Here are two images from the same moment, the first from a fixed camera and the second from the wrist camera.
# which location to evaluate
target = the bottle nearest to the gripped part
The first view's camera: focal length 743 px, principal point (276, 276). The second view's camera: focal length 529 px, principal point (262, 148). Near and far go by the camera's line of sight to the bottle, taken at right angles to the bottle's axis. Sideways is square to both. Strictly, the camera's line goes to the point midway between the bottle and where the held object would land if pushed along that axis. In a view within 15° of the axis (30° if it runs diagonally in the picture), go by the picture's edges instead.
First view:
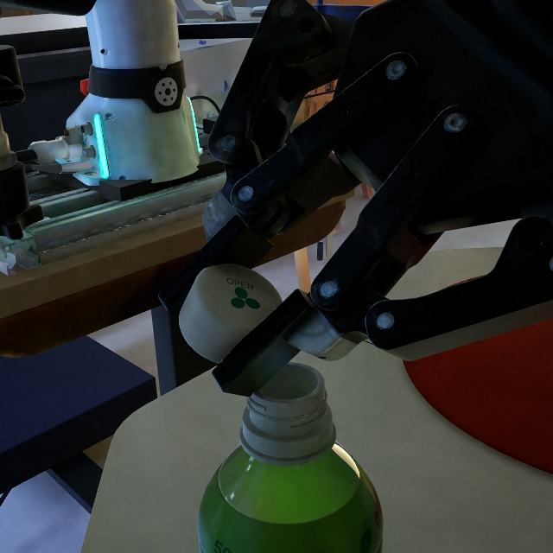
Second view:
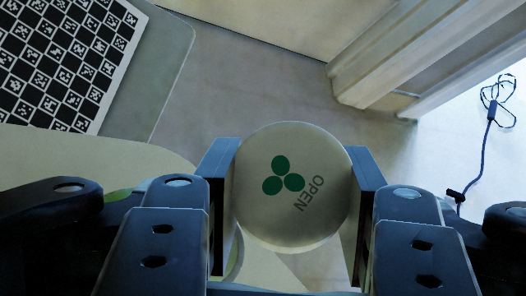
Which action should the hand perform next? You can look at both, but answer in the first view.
Swing the gripped part's back end 23.7° left and 17.6° farther from the camera, pivoting on its leading end. Move the gripped part 20.0 mm right and 5.4 mm closer to the camera. Then push it straight on.
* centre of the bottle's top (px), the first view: (286, 381)
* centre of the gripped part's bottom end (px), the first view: (222, 331)
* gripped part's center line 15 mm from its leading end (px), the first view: (238, 300)
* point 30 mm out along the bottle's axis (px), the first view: (284, 298)
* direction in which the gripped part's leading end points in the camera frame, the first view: [-0.39, 0.70, 0.60]
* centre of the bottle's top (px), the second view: (202, 246)
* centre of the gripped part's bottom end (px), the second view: (289, 195)
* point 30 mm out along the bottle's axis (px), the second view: (252, 218)
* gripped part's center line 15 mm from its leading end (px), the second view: (290, 182)
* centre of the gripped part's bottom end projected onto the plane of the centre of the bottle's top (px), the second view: (260, 211)
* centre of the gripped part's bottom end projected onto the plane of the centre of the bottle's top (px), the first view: (225, 375)
